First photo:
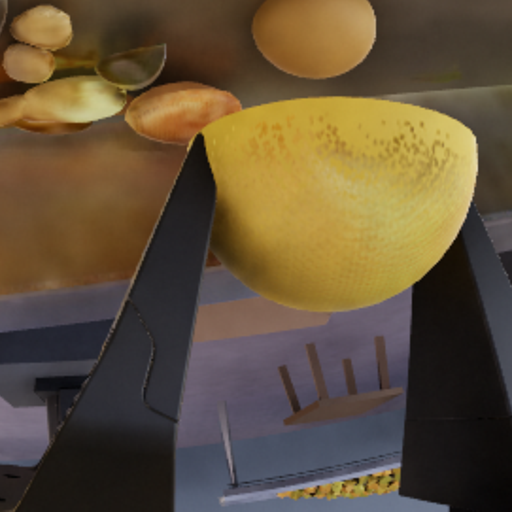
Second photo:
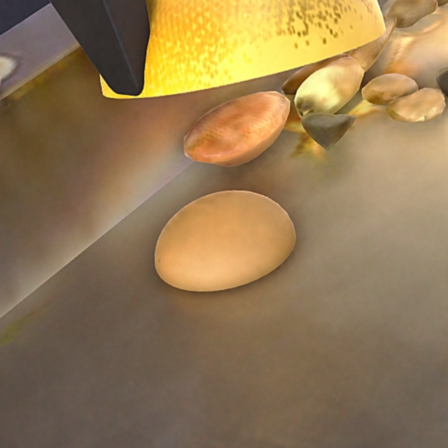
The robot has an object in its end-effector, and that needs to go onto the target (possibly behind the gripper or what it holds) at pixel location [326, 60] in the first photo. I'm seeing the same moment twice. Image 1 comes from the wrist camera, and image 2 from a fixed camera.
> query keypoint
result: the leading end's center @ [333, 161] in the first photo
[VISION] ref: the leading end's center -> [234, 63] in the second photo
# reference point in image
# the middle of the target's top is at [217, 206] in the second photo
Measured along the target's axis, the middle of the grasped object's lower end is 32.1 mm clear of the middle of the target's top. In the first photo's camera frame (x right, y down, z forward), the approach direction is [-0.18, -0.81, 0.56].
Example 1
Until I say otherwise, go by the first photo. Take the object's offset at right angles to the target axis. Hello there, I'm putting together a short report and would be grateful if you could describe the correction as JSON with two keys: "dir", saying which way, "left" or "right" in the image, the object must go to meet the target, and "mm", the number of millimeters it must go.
{"dir": "right", "mm": 5.2}

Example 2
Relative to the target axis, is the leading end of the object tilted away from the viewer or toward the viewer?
toward

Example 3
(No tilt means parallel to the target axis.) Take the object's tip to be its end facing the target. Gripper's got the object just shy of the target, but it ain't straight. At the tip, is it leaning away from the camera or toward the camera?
Toward

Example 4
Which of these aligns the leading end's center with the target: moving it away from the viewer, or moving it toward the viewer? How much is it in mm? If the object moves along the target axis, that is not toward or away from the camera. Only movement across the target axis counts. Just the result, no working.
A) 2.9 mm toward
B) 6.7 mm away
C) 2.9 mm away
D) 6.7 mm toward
B

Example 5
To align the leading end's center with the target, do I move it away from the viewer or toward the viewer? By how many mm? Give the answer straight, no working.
away, 6.7 mm

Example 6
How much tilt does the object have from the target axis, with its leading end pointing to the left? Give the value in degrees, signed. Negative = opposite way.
-17

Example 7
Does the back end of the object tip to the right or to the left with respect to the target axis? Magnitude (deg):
left, 17 degrees

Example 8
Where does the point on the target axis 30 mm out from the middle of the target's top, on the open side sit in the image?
[359, 162]

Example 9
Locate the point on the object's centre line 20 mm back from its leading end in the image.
[330, 259]

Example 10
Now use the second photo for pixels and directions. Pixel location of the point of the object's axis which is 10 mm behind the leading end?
[224, 14]

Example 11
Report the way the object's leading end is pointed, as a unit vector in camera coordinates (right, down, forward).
[0.25, 0.92, 0.30]

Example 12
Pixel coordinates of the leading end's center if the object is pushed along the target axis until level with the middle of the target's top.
[253, 194]

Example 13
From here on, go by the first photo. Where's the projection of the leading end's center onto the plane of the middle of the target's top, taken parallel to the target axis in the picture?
[300, 48]

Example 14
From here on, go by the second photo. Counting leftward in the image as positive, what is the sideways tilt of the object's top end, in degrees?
2°

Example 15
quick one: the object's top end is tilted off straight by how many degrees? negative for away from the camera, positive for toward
-19°

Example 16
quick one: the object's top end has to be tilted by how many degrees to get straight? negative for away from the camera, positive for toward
+19°

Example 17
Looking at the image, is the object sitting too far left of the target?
No

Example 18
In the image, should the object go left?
Yes
